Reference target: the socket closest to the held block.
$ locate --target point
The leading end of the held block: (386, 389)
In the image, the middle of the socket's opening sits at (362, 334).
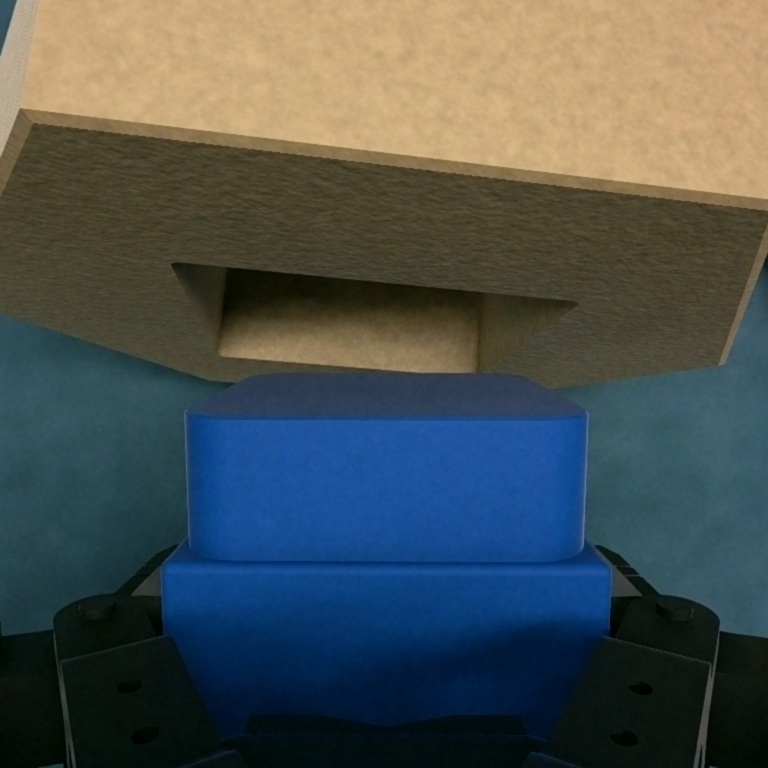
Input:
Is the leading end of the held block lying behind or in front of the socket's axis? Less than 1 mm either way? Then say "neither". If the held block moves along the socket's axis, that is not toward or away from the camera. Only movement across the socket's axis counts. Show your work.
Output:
Leading end at (386, 389), socket at (362, 334)
Gap along the axis ≈ 13.8 mm
Pushed straight in, it lands at (390, 315)
Its miss has a component of 20.5 px toward the viewer
Scale that way ≈ 1.41 px/mm
Offset = 20.5 / 1.41 = 14.5 mm
Answer: In front

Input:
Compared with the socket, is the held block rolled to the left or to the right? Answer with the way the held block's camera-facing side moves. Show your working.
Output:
Across its leading end, its midline runs from (222, 389) to (551, 389)
Matched to the socket, that would run from (218, 391) to (545, 387)
So it's rolled about 8° to the left
Answer: Left

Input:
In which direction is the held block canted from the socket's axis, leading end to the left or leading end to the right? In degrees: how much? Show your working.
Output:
Leading end at (386, 389)
50 mm back along its center line: (386, 651)
If it were straight, that would be at (370, 686)
The difference has a component of 17.1 px to the right
At about 5.64 px/mm, that's 17.1 / 5.64 = 3.0 mm
Its tail end leans asin(3.0 / 50) = 3° that way, so its leading end points to the left
Answer: Left, 3 deg

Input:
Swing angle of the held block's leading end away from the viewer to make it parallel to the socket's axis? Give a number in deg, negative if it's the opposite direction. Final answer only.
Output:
18

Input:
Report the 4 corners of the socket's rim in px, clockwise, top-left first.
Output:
(169, 261), (582, 301), (476, 377), (218, 356)

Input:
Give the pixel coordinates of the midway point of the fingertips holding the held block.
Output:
(386, 565)

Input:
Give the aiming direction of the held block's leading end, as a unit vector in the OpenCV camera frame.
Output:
[0.00, -0.99, -0.12]
